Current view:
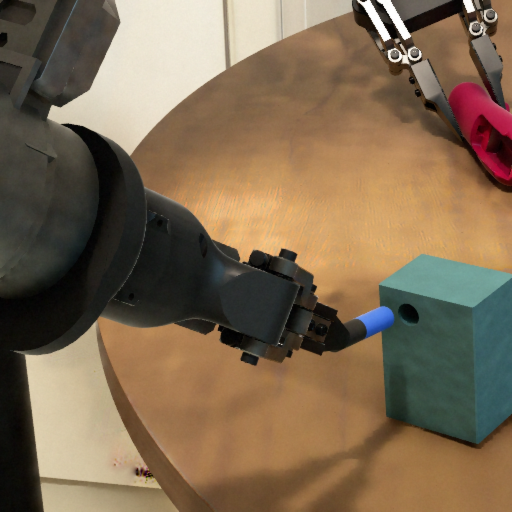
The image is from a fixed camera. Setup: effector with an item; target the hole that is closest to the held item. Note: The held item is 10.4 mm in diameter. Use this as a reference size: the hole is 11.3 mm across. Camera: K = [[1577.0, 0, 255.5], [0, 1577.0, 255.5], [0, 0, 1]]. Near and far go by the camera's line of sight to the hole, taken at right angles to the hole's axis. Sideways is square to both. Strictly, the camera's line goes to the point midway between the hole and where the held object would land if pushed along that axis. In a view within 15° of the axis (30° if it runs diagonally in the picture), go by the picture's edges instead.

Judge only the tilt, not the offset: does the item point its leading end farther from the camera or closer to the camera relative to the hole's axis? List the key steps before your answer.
Leading end at (386, 316)
20 mm back along its center line: (362, 327)
If it were straight, that would be at (361, 334)
The difference has a component of 4.0 px closer to the camera
At about 1.61 px/mm, that's 4.0 / 1.61 = 2.5 mm
Its rear end leans asin(2.5 / 20) = 7° that way, so its leading end points farther from the camera
So: Farther
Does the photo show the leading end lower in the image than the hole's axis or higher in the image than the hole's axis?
Higher
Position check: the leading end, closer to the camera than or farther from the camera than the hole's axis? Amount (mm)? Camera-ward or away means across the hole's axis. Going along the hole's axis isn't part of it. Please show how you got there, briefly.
Leading end at (386, 316), hole at (408, 314)
Gap along the axis ≈ 7.9 mm
Pushed straight in, it lands at (395, 309)
Its miss has a component of 6.9 px farther from the camera
Scale that way ≈ 1.61 px/mm
Offset = 6.9 / 1.61 = 4.3 mm
So: Farther, 4.3 mm
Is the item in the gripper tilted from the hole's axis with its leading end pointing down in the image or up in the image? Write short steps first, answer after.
Leading end at (386, 316)
20 mm back along its center line: (362, 327)
If it were straight, that would be at (361, 334)
The difference has a component of 5.2 px up in the image
At about 2.24 px/mm, that's 5.2 / 2.24 = 2.3 mm
Its rear end leans asin(2.3 / 20) = 7° that way, so its leading end points down in the image
So: Down
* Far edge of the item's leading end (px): (379, 321)
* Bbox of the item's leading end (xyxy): [377, 305, 395, 327]
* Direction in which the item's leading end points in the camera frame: [0.60, -0.22, 0.77]
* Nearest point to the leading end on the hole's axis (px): (399, 321)
